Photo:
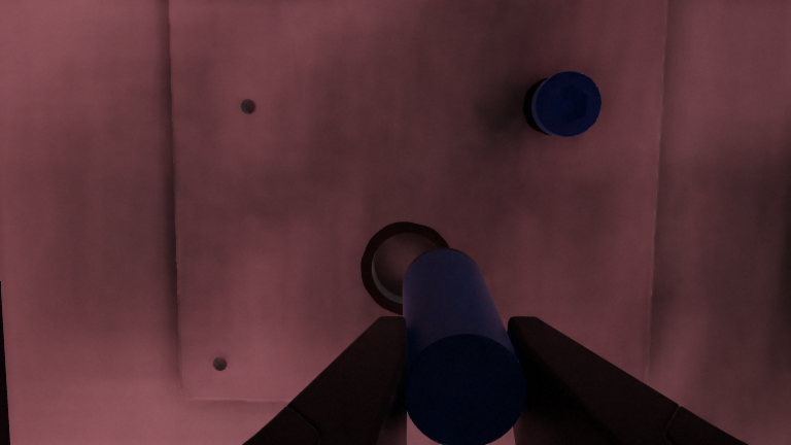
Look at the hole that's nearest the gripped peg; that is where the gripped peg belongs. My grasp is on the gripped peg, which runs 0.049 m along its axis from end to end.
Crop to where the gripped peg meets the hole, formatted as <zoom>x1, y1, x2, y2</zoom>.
<zoom>290, 160, 570, 440</zoom>
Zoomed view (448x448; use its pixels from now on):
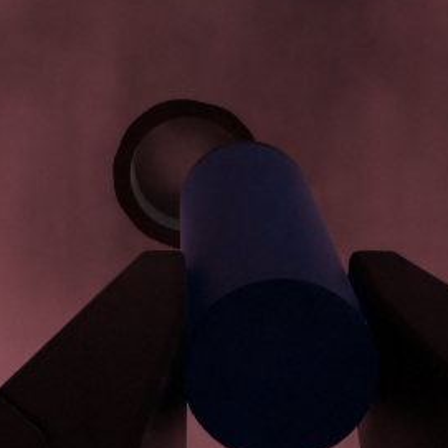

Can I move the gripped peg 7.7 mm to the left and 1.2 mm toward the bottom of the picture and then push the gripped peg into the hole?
No. Swing the gripped peg's tail end 2 degrees to the left and 4 degrees toward the top of the picture, pivoting on its leading end. Then make that move, and guide it straight in.
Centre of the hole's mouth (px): [188, 175]
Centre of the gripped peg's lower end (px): [244, 202]
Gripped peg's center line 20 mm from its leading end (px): [255, 255]
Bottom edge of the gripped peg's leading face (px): [244, 264]
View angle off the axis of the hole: 11 degrees
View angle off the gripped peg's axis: 16 degrees
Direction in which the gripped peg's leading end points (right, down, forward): [0.01, -0.19, 0.98]
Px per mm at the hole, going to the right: 6.9

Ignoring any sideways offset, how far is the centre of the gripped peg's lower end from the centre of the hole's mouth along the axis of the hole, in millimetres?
Can't tell exactly when looking along the axis: roughly 13 to 30 mm. A look from the side would help.
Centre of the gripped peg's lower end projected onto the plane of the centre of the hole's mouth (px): [242, 167]
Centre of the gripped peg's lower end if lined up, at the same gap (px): [182, 211]
